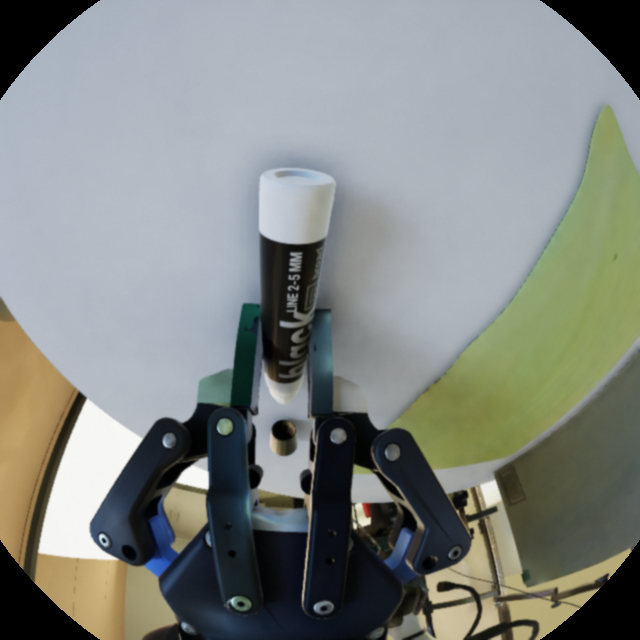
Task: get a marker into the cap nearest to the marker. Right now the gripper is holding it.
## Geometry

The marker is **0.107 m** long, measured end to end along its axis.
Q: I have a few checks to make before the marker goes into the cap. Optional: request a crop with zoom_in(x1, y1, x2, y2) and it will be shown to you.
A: zoom_in(220, 340, 360, 480)
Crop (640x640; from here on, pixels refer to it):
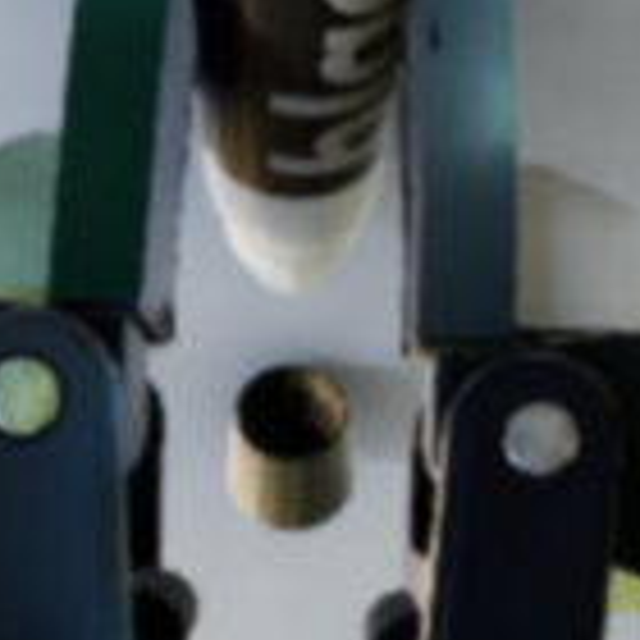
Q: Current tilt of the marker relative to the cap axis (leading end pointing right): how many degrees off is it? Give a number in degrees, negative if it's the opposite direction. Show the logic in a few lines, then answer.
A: Leading end at [289, 263]
30 mm back along its center line: [294, 110]
If it were straight, that would be at [292, 88]
The difference has a component of 3.1 px right
At about 10.49 px/mm, that's 3.1 / 10.49 = 0.3 mm
Its tail end leans asin(0.3 / 30) = 1° that way, so its leading end points left
Answer: -1
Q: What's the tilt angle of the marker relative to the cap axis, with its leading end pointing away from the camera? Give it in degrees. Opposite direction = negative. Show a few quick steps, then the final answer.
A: If it were straight, the marker would be seen about 34° from end-on
It's seen about 29° from end-on
Its tail end leans 34 - 29 = 5° toward the camera, so its leading end points away from the camera
Answer: 5
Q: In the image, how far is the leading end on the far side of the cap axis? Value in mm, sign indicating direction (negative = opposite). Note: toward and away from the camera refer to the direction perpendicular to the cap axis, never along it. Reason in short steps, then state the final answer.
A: Leading end at [289, 263], cap at [291, 411]
Gap along the axis ≈ 41.4 mm
Pushed straight in, it lands at [288, 425]
Its miss has a component of 13.8 px toward the camera
Scale that way ≈ 6.15 px/mm
Offset = 13.8 / 6.15 = 2.2 mm
Answer: -2.2
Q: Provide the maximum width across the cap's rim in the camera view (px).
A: 103 px
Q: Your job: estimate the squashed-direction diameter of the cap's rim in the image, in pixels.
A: 89 px
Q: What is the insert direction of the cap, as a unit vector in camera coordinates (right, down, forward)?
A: [-0.11, 0.77, 0.62]
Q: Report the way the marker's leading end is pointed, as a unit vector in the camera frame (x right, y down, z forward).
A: [-0.13, 0.71, 0.69]
